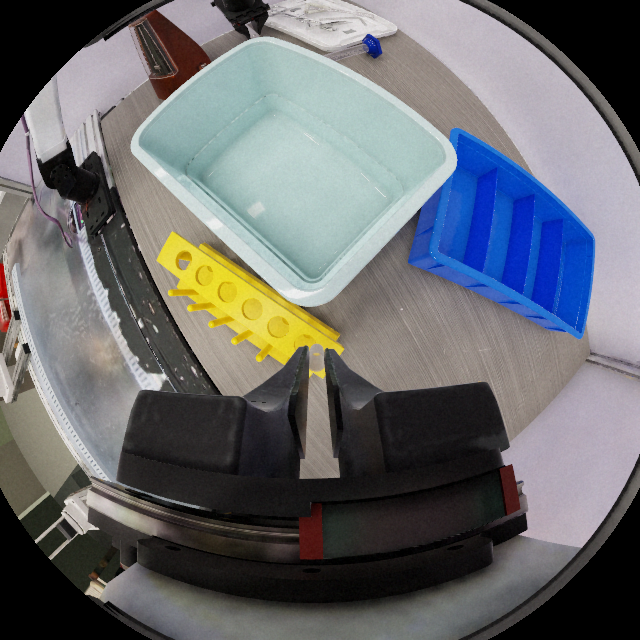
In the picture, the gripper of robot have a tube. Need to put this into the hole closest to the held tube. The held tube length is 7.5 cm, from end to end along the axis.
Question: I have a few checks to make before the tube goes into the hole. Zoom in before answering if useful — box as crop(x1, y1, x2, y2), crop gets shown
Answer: crop(280, 300, 380, 400)
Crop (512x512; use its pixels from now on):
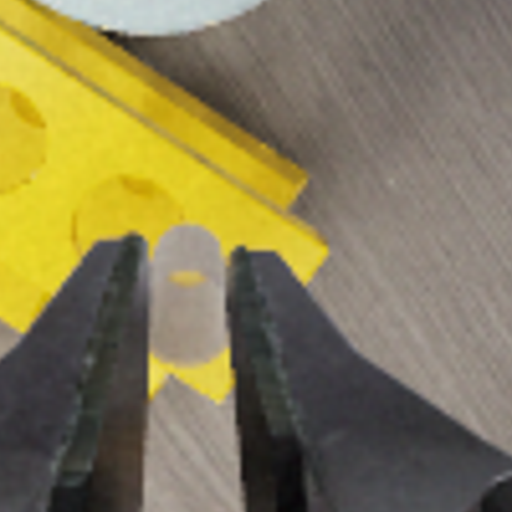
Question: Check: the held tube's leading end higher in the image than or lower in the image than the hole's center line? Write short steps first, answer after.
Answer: Leading end at (188, 253), hole at (127, 231)
Gap along the axis ≈ 25.0 mm
Pushed straight in, it lands at (190, 224)
Its miss has a component of 7.8 px toward the top of the picture
Scale that way ≈ 5.07 px/mm
Offset = 7.8 / 5.07 = 1.5 mm
Answer: Higher
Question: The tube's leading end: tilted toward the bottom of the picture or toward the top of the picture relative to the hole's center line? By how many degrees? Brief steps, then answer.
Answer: Leading end at (188, 253)
50 mm back along its center line: (187, 289)
If it were straight, that would be at (183, 337)
The difference has a component of 47.1 px toward the top of the picture
At about 7.13 px/mm, that's 47.1 / 7.13 = 6.6 mm
Its rear end leans asin(6.6 / 50) = 8° that way, so its leading end points toward the bottom of the picture
Answer: Down, 8°
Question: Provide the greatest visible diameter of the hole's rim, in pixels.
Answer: 113 px
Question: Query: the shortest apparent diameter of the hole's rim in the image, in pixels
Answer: 109 px
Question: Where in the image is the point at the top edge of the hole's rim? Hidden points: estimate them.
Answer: (127, 176)
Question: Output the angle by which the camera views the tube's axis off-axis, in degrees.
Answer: 6°
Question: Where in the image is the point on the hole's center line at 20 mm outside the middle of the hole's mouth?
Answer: (121, 255)
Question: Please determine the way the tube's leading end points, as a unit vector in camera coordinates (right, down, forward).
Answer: [-0.01, 0.02, 1.00]
